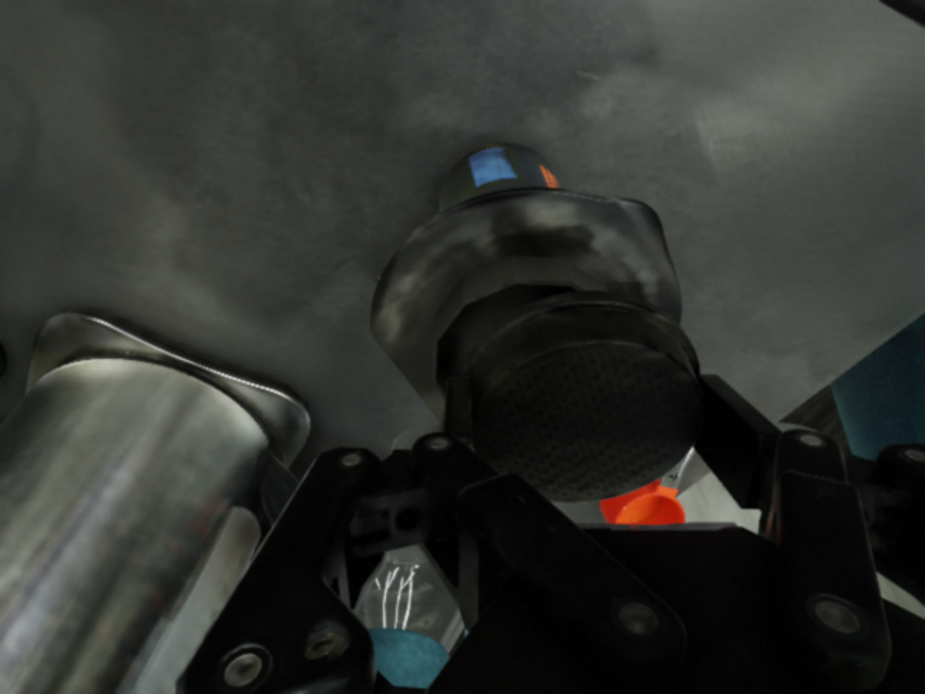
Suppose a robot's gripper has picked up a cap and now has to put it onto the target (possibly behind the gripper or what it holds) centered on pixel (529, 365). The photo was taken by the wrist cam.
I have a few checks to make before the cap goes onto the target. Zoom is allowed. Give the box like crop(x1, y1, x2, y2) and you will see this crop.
crop(240, 134, 800, 694)
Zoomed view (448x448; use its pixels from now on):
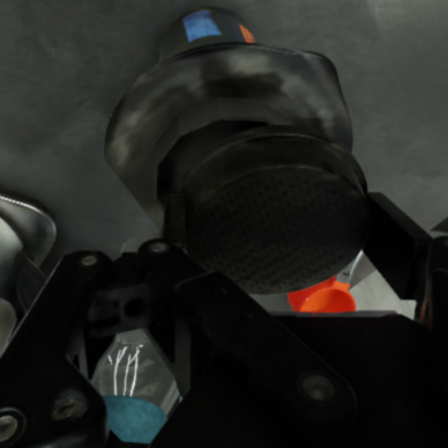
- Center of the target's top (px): (231, 184)
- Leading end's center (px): (268, 204)
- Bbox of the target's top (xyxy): [153, 115, 311, 239]
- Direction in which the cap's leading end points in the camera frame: [0.00, -0.62, 0.79]
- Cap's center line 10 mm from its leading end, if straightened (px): (272, 222)
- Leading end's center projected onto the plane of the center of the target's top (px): (266, 197)
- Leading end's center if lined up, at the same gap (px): (232, 192)
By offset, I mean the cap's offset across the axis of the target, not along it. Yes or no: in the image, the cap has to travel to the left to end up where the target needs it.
Yes
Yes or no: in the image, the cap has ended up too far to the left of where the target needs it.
No
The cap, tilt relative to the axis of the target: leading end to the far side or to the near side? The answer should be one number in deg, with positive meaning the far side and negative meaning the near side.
-1.4
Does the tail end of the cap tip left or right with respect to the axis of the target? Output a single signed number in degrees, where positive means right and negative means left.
-0.8
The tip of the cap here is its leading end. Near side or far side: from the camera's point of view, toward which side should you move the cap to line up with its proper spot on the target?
Near side
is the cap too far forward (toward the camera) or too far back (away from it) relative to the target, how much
too far back, 10 mm
